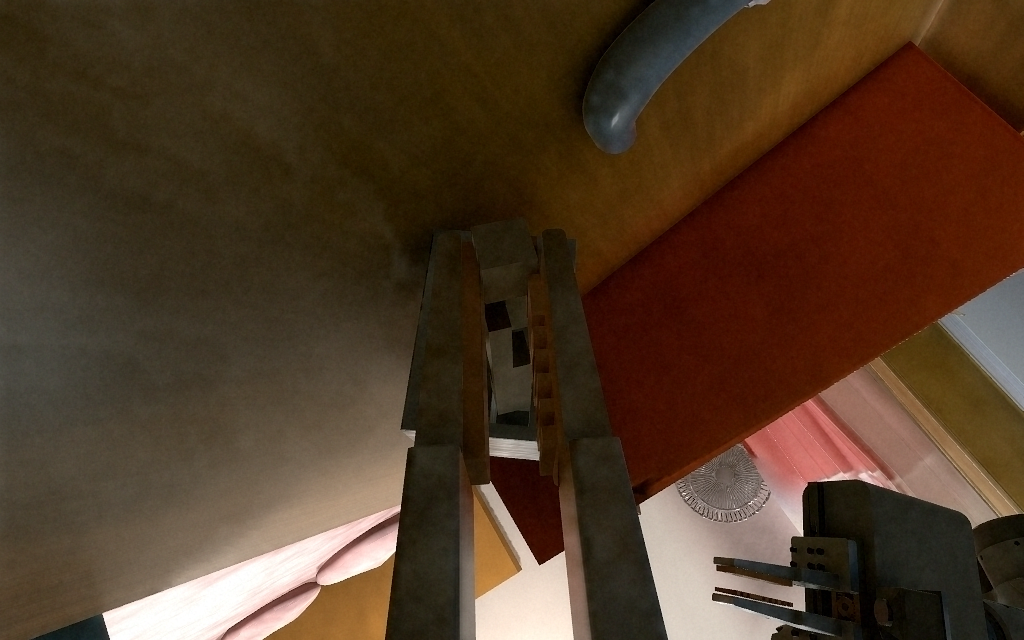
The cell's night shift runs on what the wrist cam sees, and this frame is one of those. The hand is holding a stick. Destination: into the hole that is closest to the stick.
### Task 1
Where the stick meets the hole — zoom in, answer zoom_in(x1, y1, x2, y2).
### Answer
zoom_in(460, 330, 570, 440)
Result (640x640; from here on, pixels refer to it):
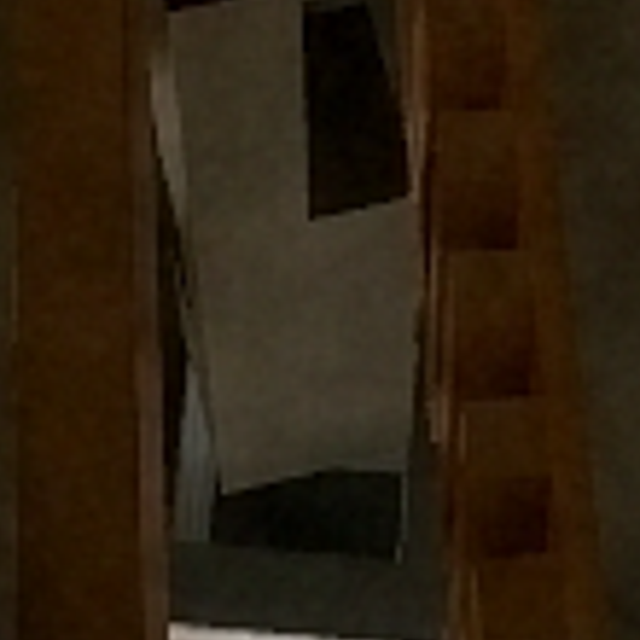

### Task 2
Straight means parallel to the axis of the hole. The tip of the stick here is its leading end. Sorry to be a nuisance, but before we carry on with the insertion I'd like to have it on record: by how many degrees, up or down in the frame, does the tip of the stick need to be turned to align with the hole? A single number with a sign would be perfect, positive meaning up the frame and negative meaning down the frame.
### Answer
+7°

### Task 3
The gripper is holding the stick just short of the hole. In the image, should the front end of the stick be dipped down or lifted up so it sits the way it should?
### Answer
up

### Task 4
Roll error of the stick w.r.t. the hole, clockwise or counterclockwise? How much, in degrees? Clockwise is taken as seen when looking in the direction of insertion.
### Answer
19 degrees counterclockwise

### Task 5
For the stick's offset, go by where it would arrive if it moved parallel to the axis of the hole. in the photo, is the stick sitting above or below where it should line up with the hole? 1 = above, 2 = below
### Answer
1

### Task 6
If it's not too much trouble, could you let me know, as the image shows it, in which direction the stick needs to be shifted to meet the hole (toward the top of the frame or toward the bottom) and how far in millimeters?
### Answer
Toward the bottom of the frame, 2.2 mm
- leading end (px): (294, 386)
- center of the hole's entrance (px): (295, 440)
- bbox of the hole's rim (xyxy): [170, 323, 418, 561]
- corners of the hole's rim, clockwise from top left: (193, 323), (418, 342), (400, 561), (170, 540)
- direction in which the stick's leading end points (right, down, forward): [0.01, 0.47, 0.88]
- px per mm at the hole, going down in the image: 20.3
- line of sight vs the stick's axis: 20 degrees
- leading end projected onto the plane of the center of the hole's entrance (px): (295, 395)
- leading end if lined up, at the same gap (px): (294, 431)
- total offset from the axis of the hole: 2.2 mm
